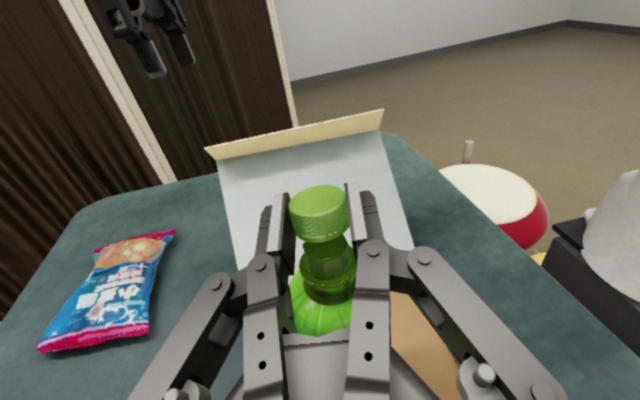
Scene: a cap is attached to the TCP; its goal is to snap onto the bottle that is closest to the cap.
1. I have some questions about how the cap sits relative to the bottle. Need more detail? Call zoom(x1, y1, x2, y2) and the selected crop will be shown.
zoom(270, 180, 380, 290)
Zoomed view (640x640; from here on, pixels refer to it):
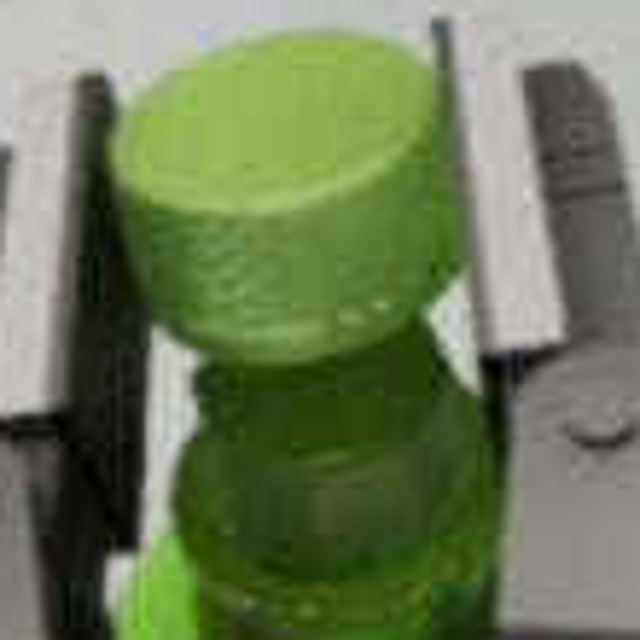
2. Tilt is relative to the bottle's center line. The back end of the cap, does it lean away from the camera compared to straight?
Yes
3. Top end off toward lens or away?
away
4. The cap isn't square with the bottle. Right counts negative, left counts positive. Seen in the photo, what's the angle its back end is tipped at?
2.4°
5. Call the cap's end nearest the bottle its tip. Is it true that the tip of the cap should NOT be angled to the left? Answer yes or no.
no
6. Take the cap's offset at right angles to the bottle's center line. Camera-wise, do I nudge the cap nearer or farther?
nearer
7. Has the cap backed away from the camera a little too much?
Yes
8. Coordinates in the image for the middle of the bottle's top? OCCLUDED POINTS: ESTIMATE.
(320, 375)
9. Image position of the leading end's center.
(305, 256)
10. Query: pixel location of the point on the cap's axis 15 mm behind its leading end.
(271, 117)
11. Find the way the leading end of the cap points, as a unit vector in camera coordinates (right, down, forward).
[0.20, 0.84, 0.51]
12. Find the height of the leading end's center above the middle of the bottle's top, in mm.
10.9 mm
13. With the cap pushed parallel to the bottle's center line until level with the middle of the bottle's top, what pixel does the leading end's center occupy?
(321, 340)
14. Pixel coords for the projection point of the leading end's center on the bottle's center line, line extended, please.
(303, 290)
